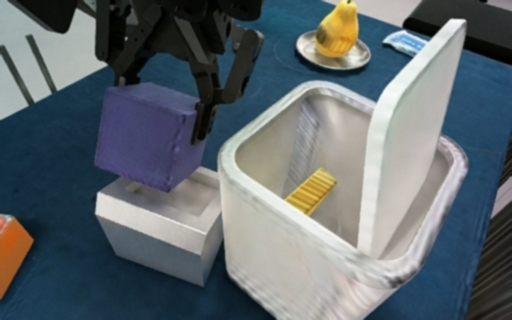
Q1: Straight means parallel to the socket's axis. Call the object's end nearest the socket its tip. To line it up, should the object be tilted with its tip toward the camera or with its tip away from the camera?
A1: Tilt it 4° with its tip away from the camera.
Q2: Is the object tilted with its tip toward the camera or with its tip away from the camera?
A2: It's tilted 4° with its tip toward the camera.
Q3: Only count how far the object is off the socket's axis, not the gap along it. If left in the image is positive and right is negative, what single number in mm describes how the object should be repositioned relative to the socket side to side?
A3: -28.3 mm
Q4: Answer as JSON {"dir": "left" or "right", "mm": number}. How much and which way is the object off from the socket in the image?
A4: {"dir": "left", "mm": 28.3}
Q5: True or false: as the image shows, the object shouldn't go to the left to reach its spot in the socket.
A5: True
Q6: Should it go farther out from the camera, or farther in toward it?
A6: Farther in toward the camera, 4.2 mm.
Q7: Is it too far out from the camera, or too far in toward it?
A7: Too far out from the camera, 4.2 mm.
